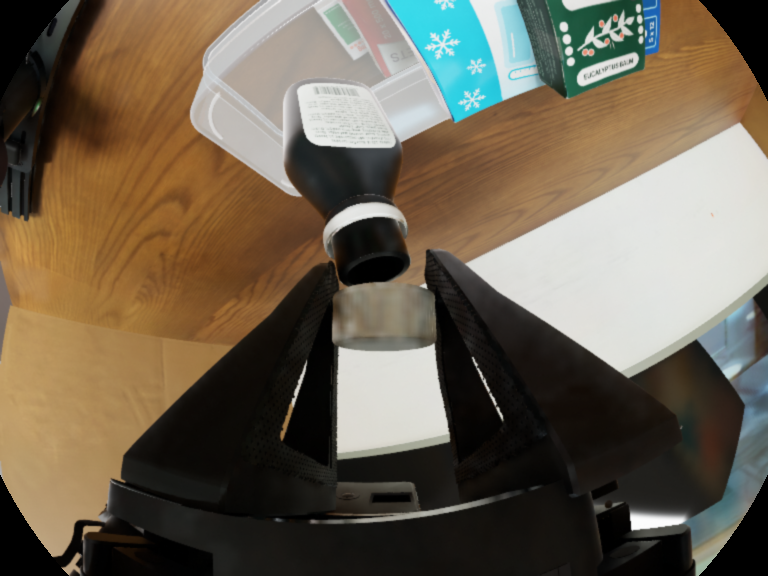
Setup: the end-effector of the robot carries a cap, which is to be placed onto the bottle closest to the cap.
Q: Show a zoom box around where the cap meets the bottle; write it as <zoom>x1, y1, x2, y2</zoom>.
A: <zoom>260, 210, 470, 420</zoom>
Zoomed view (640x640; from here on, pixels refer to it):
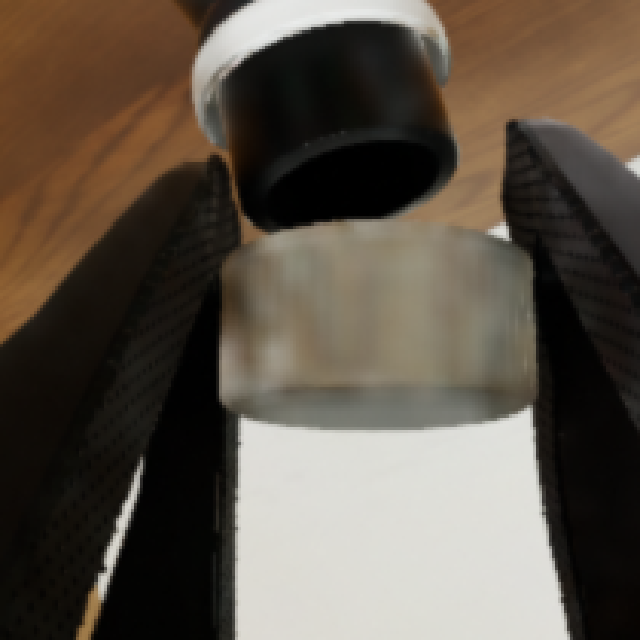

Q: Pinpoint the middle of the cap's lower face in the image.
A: [377, 273]

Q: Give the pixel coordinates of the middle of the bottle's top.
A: [352, 189]

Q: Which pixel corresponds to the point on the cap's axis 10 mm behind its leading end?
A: [378, 373]

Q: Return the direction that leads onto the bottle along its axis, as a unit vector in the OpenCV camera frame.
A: [-0.25, -0.89, 0.39]

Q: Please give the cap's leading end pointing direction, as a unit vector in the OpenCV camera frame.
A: [-0.01, -0.94, 0.34]

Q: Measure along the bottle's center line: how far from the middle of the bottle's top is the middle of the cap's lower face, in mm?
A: 11.9 mm

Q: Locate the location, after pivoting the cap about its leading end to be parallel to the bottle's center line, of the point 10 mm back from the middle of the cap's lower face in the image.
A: [404, 368]

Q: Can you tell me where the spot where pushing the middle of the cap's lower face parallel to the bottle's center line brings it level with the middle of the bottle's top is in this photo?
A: [348, 169]

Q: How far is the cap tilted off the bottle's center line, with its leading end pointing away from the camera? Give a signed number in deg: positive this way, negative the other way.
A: -3

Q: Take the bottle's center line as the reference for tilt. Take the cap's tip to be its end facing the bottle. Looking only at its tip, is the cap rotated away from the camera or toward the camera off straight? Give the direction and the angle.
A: Toward the camera, 3°

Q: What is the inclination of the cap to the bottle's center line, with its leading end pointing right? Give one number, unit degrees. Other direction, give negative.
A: +14

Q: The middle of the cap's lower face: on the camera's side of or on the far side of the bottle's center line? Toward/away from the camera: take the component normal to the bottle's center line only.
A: camera's side
